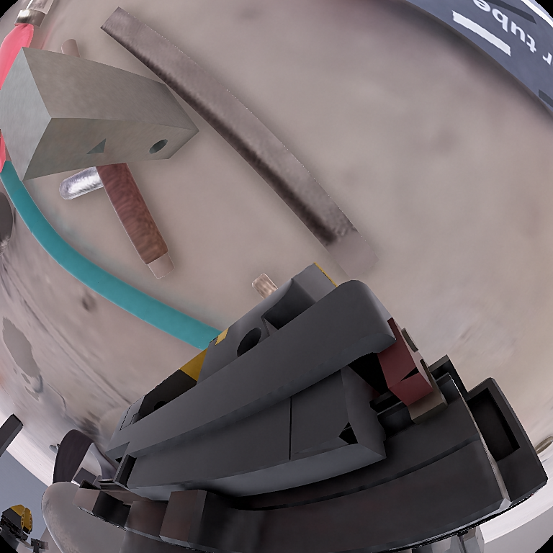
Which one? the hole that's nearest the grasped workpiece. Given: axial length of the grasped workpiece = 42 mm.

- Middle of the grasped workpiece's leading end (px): [257, 278]
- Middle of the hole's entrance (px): [158, 146]
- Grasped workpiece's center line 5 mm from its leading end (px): [264, 286]
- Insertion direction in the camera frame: [-0.56, -0.78, -0.27]
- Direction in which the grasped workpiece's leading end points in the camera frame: [-0.65, -0.76, -0.04]
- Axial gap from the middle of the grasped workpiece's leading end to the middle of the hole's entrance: 73.0 mm
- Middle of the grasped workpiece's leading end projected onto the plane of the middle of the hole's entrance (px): [162, 145]
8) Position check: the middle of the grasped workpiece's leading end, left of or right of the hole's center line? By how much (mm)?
1.7 mm right
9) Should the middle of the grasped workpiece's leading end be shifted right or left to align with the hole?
Left
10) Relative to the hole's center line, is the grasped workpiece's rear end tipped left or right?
Right
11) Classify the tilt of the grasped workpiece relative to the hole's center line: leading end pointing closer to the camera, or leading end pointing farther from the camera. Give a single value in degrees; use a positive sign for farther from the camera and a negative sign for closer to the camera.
14
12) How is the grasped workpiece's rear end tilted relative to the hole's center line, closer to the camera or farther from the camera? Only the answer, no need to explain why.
Closer
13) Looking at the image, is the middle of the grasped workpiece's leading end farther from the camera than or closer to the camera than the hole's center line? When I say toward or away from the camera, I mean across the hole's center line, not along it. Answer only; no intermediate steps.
Farther
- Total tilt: 14 deg
